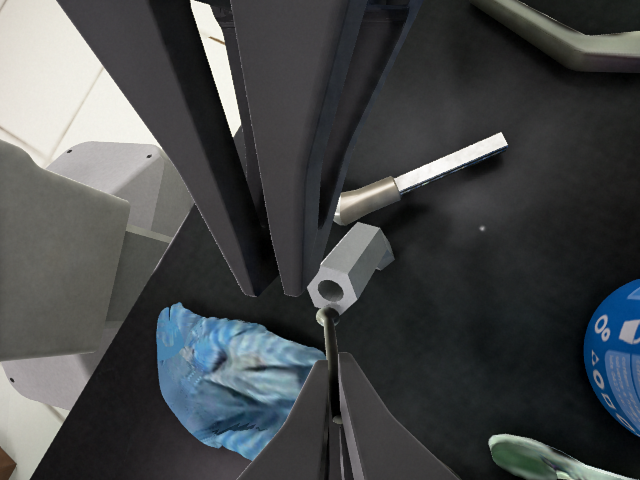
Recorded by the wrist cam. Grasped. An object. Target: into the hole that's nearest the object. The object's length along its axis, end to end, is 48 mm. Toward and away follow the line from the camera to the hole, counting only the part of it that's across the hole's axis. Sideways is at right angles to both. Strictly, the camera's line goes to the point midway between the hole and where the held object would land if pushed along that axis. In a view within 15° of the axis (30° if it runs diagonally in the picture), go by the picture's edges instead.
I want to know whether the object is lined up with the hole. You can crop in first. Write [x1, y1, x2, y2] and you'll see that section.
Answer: [240, 280, 360, 400]
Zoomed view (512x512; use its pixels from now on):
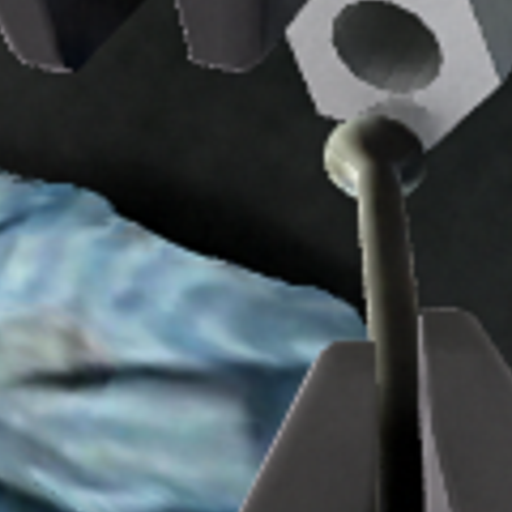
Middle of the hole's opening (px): (386, 46)
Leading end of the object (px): (376, 152)
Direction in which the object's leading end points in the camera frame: [0.00, -0.34, 0.94]
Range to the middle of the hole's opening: 14.3 cm
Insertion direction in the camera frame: [0.36, -0.37, 0.85]
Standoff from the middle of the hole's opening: 0.0028 m
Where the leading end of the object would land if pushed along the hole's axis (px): (387, 134)
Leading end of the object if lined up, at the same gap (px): (374, 63)
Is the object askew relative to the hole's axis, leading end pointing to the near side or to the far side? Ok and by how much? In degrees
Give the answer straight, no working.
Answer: 14° to the far side
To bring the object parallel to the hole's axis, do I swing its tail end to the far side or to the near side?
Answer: Far side
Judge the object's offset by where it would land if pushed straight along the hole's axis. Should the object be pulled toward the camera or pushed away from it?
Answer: pulled
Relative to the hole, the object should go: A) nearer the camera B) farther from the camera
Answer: A
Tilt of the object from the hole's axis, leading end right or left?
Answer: Left
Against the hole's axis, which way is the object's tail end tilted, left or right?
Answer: Right
